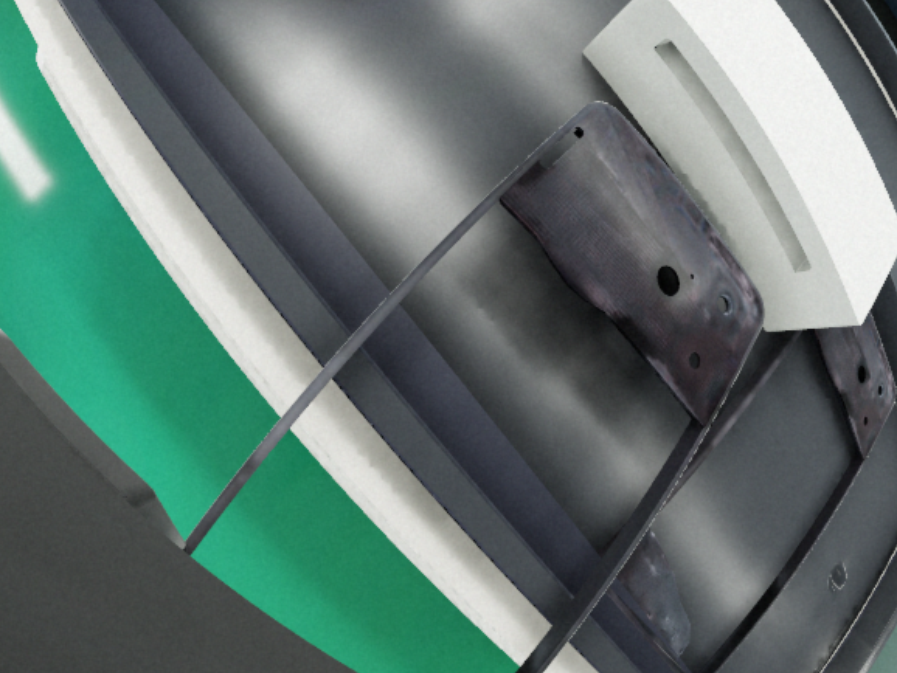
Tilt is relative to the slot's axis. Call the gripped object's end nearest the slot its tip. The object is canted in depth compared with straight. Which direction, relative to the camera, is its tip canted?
Away from the camera
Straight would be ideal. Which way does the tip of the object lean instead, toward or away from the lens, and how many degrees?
Away from the lens, 2°
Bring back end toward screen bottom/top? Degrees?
Toward screen top, 10°
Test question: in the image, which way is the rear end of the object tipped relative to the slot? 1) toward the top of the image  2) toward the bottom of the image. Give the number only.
2
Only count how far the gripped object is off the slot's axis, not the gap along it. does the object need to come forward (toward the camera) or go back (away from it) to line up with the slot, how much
forward, 8.4 mm
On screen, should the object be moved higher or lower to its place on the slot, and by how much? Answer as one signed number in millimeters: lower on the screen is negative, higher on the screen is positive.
+1.9 mm
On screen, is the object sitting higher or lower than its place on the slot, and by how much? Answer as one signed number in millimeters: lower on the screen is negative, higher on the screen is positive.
-1.9 mm
